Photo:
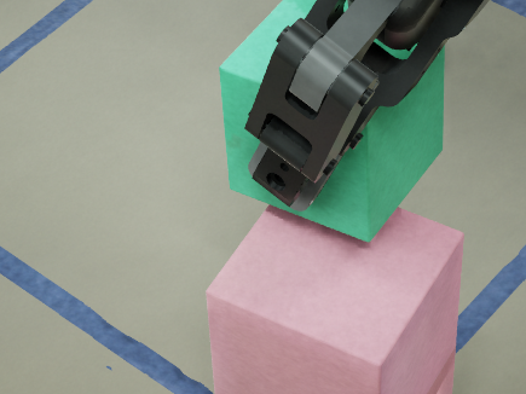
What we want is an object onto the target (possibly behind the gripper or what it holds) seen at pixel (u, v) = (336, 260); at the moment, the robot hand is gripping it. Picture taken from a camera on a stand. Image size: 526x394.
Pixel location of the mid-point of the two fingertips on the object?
(329, 127)
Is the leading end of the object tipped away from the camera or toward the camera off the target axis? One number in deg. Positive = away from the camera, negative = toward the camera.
-5
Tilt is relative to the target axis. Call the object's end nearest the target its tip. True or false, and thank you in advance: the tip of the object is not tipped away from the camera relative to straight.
True
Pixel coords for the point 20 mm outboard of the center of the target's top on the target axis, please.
(336, 217)
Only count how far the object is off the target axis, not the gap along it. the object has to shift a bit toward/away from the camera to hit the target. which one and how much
toward, 32.4 mm
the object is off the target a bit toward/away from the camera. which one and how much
away, 32.4 mm
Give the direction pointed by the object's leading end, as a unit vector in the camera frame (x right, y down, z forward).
[0.06, 0.73, 0.68]
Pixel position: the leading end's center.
(336, 169)
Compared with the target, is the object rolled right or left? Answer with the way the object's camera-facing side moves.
Left
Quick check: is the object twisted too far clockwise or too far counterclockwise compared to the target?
clockwise
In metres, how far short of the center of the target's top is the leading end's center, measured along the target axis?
0.0054 m
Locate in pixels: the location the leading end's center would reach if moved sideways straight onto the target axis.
(336, 249)
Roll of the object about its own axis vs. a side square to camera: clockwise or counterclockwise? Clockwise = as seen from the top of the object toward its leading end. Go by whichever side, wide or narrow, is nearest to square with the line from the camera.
Clockwise
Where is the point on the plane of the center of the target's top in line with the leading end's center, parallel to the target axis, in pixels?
(336, 181)
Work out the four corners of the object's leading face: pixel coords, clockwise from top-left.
(306, 101), (444, 149), (369, 244), (228, 190)
